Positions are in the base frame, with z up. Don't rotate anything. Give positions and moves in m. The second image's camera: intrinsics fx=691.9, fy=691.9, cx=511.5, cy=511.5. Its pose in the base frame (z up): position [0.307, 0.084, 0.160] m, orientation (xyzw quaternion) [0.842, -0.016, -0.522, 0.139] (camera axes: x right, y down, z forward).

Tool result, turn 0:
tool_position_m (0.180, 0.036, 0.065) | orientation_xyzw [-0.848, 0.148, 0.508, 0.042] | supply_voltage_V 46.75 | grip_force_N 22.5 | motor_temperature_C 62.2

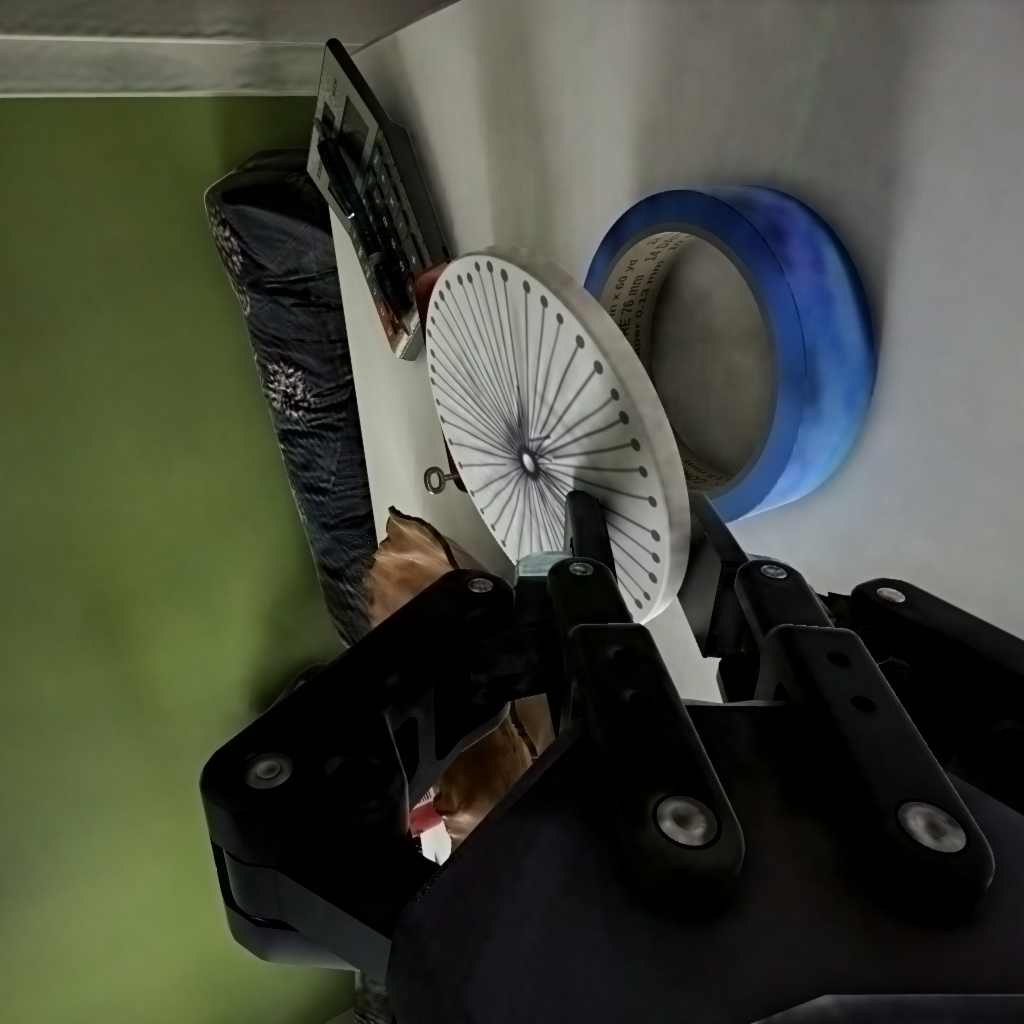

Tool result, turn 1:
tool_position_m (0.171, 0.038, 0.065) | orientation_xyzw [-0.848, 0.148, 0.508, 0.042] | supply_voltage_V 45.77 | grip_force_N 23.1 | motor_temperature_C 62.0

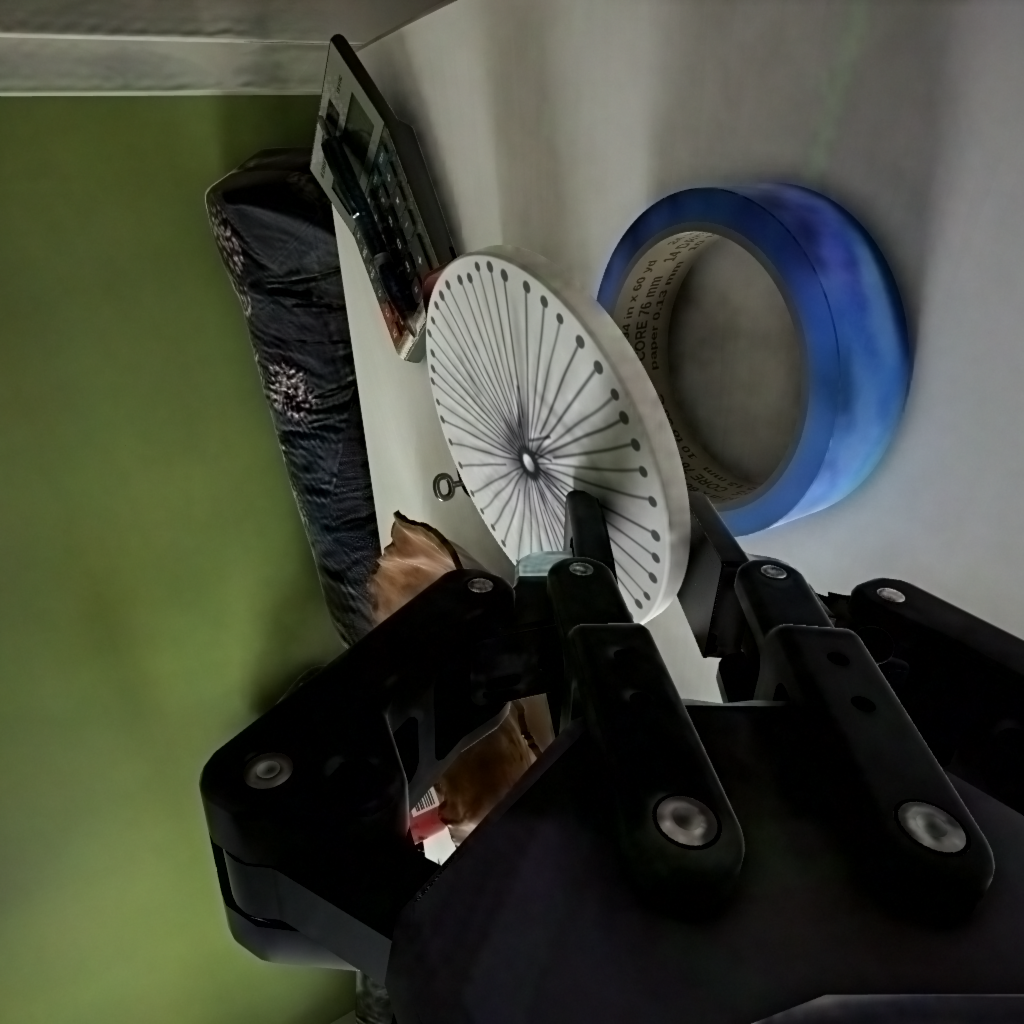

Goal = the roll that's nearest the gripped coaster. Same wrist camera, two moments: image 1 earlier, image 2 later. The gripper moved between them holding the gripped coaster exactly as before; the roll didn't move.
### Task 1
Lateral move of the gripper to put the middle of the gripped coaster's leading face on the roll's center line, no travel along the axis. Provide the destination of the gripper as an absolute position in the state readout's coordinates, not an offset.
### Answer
(0.176, 0.049, 0.065)

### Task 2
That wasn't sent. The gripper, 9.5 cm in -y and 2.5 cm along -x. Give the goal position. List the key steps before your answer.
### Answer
Now at (0.171, 0.038, 0.065)
Move by (-0.025, -0.095, 0.000)
x: 0.171 - 0.025 = 0.146
y: 0.038 - 0.095 = -0.057
z: 0.065 + 0.000 = 0.065
Answer: (0.146, -0.057, 0.065)

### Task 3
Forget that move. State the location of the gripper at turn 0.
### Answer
(0.180, 0.036, 0.065)

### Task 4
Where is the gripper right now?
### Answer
(0.171, 0.038, 0.065)
